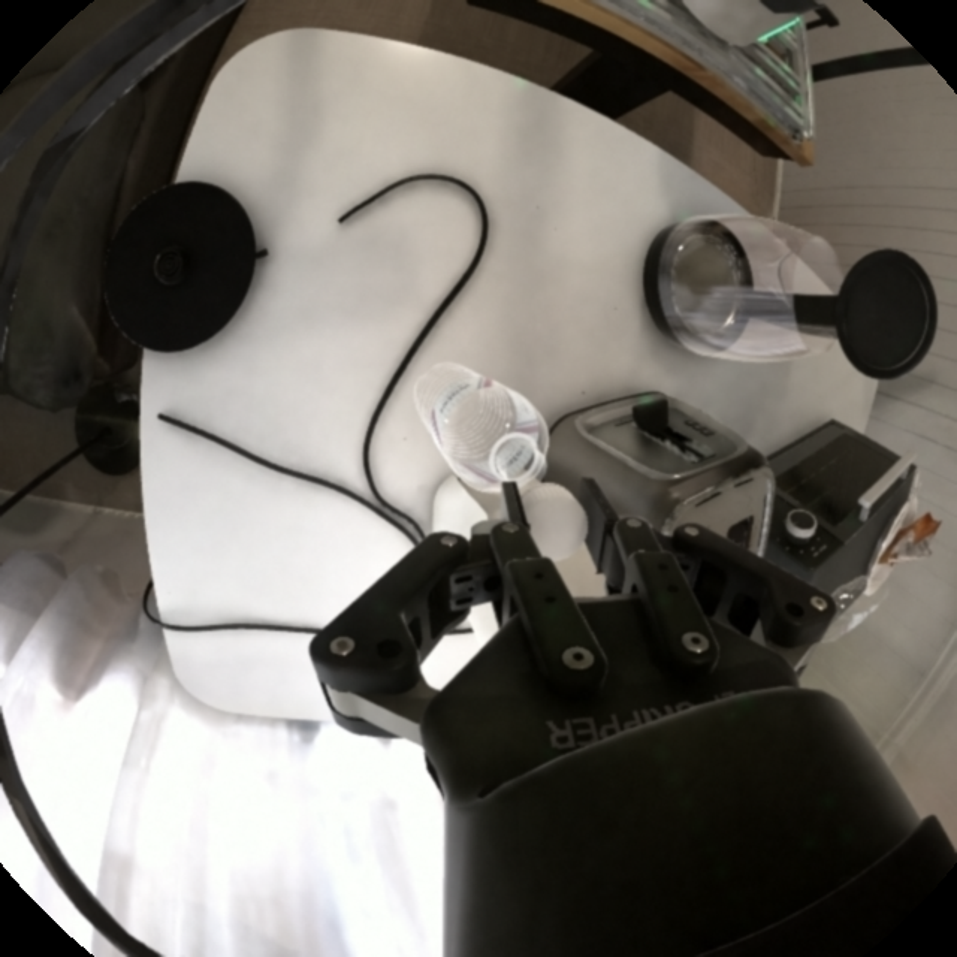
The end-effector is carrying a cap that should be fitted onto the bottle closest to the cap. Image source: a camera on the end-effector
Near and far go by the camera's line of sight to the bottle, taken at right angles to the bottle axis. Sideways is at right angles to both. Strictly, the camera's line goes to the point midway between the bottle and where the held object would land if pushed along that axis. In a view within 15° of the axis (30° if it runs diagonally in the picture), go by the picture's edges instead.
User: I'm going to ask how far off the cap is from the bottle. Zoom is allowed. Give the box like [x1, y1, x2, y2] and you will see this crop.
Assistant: [450, 420, 600, 570]
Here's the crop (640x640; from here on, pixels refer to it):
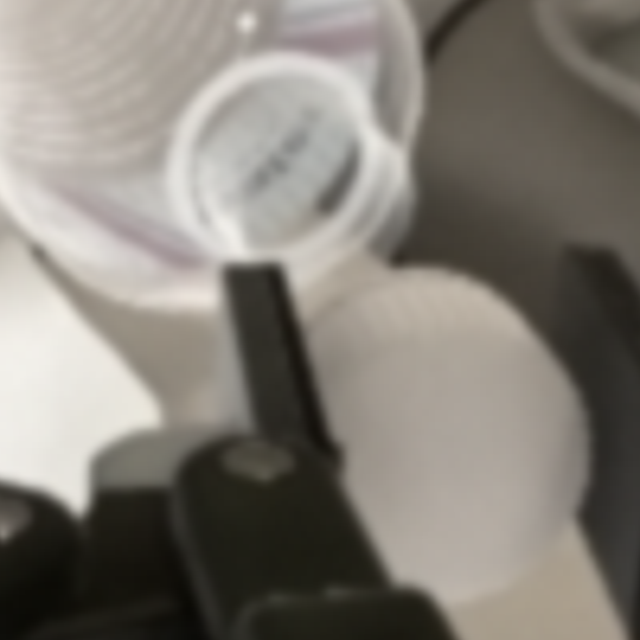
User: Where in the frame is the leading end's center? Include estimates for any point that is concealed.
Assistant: (409, 406)
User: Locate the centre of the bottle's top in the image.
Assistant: (327, 211)
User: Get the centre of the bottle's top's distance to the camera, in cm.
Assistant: 21.2 cm
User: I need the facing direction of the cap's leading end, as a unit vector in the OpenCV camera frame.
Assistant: [-0.04, -0.23, 0.97]
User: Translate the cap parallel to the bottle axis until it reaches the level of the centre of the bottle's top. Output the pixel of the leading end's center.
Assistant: (260, 245)
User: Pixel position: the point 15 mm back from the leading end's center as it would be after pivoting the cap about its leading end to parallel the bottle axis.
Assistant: (477, 480)
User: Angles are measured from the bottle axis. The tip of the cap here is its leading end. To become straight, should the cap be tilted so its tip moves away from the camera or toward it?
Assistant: It should be tilted so its tip moves toward the camera.
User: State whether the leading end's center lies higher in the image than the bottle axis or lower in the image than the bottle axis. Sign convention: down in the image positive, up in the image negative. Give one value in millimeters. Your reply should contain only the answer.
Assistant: 8.4
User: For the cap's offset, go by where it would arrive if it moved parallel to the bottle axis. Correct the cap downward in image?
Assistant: No
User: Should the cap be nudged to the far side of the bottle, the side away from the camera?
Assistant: Yes
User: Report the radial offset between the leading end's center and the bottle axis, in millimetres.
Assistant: 9.0 mm
